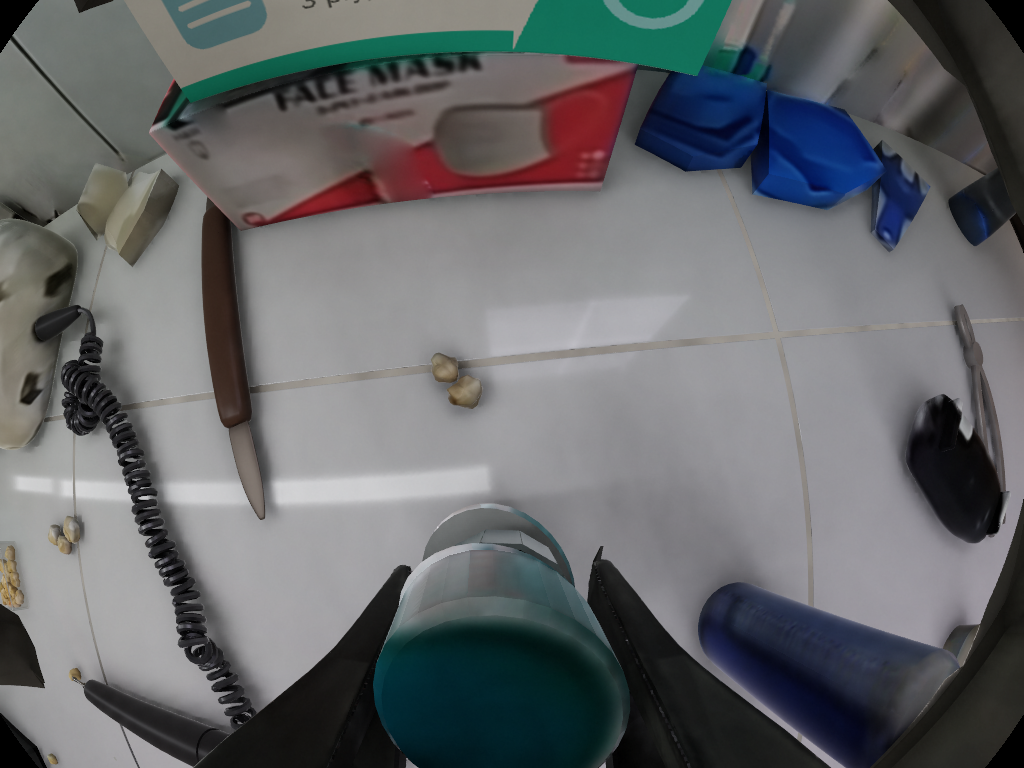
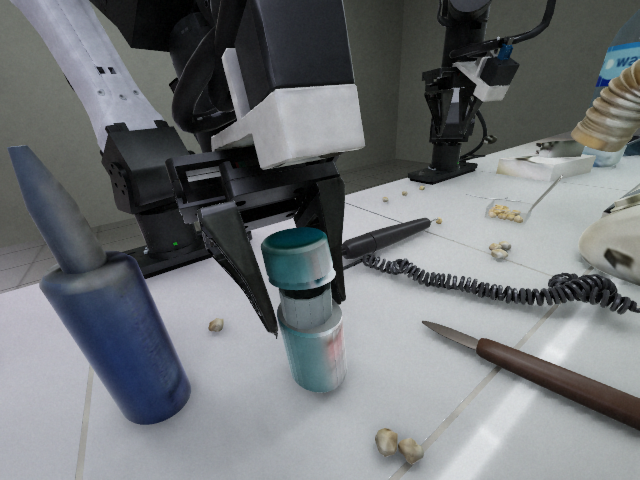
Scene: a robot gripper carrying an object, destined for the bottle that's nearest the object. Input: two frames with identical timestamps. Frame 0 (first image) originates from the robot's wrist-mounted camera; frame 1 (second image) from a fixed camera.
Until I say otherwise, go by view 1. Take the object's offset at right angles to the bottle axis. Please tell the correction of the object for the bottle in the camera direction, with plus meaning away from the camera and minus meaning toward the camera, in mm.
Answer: -5 mm
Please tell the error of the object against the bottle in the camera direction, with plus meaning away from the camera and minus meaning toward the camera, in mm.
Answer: +5 mm
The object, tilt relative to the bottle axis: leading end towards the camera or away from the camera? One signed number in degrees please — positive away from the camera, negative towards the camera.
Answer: -10
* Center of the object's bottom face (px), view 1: (496, 646)
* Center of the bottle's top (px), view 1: (499, 616)
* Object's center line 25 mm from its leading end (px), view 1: (488, 735)
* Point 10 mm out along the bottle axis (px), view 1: (497, 634)
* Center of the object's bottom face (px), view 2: (301, 274)
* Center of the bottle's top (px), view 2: (304, 284)
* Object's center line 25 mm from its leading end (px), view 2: (294, 234)
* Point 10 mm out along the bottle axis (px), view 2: (303, 270)
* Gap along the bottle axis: 4 mm
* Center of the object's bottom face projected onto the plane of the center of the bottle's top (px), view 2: (302, 280)
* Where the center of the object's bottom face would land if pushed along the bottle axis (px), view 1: (497, 638)
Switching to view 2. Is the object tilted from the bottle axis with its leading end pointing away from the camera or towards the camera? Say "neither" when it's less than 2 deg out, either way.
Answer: Towards
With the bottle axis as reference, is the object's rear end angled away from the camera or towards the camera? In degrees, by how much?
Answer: Away, 9 deg
